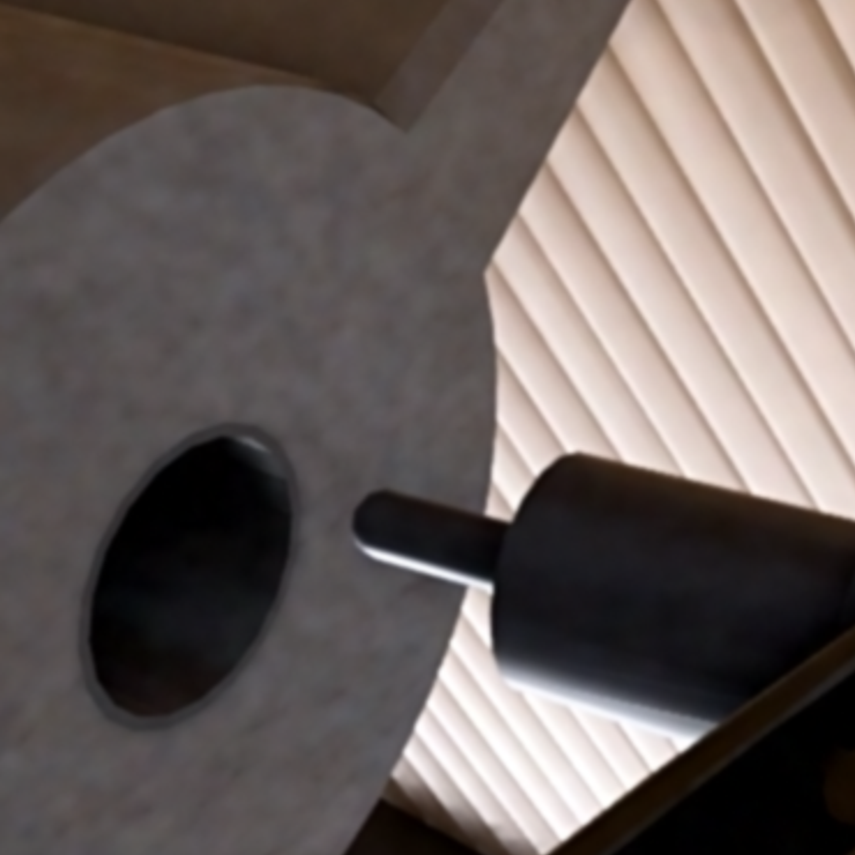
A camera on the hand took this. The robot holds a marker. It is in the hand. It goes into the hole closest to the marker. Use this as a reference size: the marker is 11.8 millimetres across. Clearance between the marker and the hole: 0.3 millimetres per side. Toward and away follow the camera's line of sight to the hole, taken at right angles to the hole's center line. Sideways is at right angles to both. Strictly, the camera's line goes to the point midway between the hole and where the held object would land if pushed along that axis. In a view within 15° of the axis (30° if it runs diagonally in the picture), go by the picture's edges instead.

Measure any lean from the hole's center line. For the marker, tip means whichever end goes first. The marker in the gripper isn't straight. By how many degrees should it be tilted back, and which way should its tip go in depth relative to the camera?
2.5°, tip away from the camera

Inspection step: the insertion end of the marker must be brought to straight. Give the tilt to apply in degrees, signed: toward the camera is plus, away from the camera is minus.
-2.5°

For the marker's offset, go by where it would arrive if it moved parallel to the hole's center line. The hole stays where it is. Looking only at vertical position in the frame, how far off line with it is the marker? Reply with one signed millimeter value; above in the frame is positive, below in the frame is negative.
+4.6 mm

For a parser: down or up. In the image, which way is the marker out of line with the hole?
up

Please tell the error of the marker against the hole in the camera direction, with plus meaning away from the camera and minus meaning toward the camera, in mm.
-4.4 mm

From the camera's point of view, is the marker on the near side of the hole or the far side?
The near side.

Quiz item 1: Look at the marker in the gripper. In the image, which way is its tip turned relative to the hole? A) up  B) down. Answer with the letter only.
B

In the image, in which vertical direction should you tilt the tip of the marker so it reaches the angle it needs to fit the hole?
Up
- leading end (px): (357, 515)
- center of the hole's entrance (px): (195, 575)
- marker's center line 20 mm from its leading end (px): (797, 637)
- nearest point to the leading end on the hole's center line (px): (369, 646)
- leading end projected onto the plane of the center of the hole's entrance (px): (181, 449)
